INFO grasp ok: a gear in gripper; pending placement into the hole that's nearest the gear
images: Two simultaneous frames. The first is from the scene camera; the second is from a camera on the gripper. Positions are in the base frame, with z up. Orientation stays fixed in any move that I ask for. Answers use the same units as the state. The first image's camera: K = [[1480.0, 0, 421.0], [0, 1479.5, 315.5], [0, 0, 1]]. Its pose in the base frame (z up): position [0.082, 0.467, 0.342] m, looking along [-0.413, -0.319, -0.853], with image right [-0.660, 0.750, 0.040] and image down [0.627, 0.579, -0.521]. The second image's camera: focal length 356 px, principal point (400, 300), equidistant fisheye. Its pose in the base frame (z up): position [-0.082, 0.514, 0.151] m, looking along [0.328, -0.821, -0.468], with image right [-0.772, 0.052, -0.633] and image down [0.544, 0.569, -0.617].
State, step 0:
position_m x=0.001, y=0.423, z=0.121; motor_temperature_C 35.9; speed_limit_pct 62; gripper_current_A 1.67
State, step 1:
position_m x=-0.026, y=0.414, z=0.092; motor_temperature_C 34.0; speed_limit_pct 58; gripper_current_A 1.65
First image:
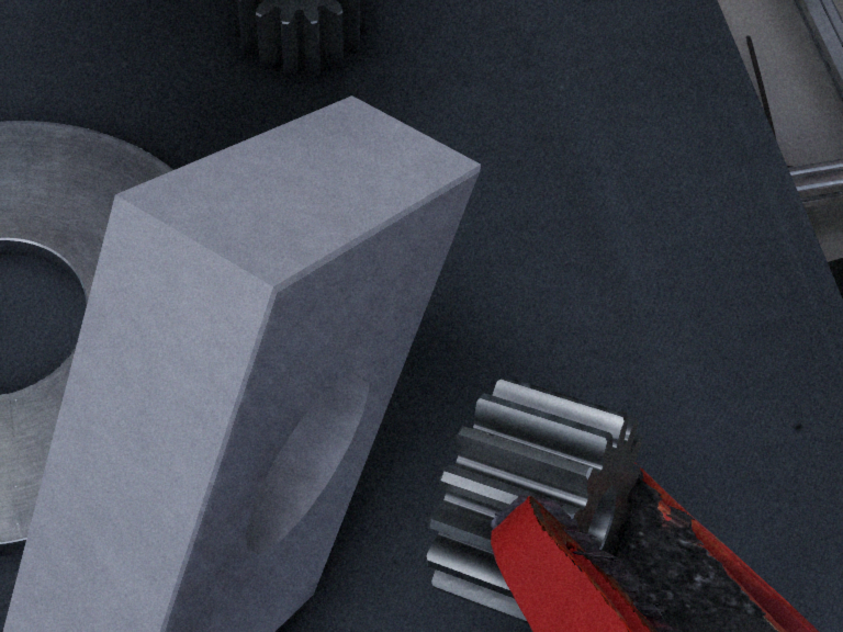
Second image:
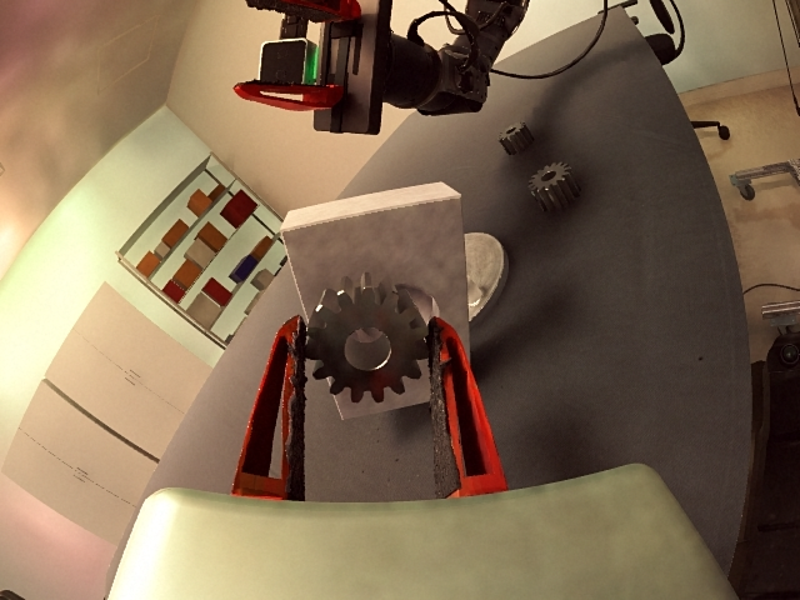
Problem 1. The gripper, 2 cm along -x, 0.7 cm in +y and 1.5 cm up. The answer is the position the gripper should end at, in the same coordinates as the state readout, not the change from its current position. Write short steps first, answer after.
Now at x=-0.026, y=0.414, z=0.092
Move by x=-0.020, y=0.007, z=0.015
x: -0.026 - 0.020 = -0.046
y: 0.414 + 0.007 = 0.421
z: 0.092 + 0.015 = 0.107
Answer: x=-0.046, y=0.421, z=0.107
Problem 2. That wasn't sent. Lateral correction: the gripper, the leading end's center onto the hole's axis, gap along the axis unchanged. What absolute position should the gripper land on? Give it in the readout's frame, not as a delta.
x=-0.024, y=0.414, z=0.060
